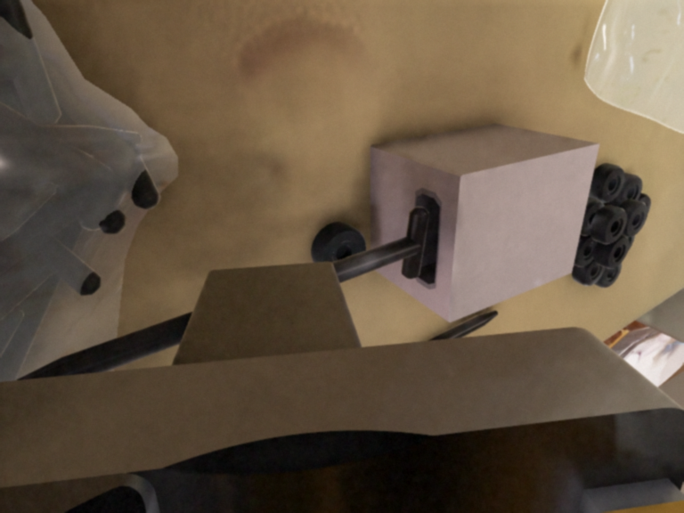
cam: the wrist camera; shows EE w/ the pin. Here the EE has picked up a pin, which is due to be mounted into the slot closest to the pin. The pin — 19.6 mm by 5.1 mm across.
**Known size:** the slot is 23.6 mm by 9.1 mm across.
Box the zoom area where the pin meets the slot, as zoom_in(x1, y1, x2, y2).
zoom_in(310, 180, 470, 340)
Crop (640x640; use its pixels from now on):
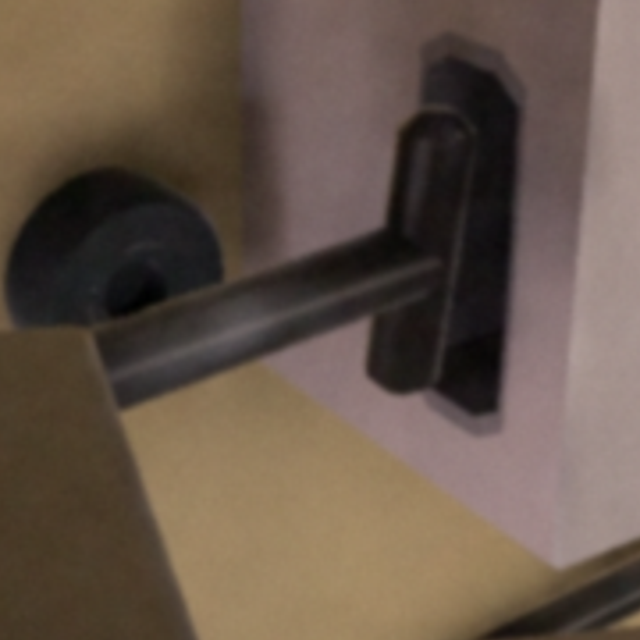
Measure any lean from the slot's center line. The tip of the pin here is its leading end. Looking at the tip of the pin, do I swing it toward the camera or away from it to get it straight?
Toward
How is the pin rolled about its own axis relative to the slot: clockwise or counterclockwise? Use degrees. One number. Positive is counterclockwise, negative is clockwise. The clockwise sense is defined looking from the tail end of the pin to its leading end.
-6
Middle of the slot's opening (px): (462, 241)
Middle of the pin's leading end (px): (444, 246)
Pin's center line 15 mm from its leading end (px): (264, 311)
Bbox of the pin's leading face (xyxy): [400, 91, 493, 391]
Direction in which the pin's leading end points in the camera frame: [0.80, -0.27, 0.54]
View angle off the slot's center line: 54 degrees
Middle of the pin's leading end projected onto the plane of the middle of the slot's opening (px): (458, 242)
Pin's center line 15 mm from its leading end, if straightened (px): (246, 305)
